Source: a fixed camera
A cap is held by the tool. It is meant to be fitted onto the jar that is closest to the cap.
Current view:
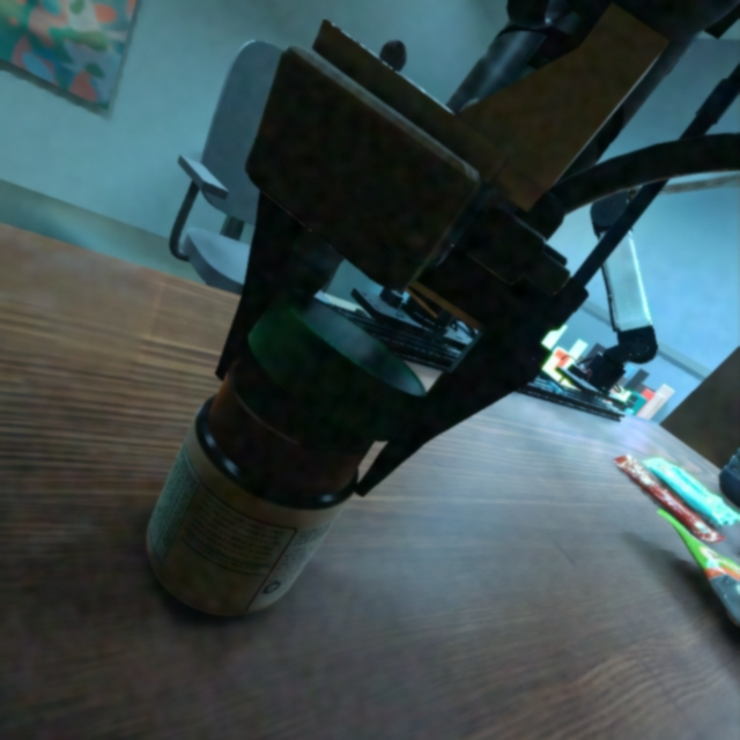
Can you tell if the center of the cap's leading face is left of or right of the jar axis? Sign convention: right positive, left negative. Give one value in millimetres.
3

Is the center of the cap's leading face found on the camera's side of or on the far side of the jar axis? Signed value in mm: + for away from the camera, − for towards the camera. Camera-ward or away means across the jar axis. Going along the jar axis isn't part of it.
10

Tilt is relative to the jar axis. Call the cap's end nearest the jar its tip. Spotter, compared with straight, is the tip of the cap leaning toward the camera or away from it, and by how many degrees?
Toward the camera, 6.5°

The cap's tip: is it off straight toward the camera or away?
Toward, by 6.5°.

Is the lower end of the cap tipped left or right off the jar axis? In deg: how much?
Left, 6.7°
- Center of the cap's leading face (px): [325, 381]
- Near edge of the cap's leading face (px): [311, 411]
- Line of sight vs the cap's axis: 72.5°
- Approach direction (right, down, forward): [-0.48, 0.81, 0.34]
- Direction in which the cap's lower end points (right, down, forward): [-0.59, 0.78, 0.22]
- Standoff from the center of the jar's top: 6 mm
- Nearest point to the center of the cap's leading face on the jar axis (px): [313, 387]
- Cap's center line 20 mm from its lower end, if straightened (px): [350, 338]
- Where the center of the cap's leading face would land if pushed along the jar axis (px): [319, 393]
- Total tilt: 9.4°
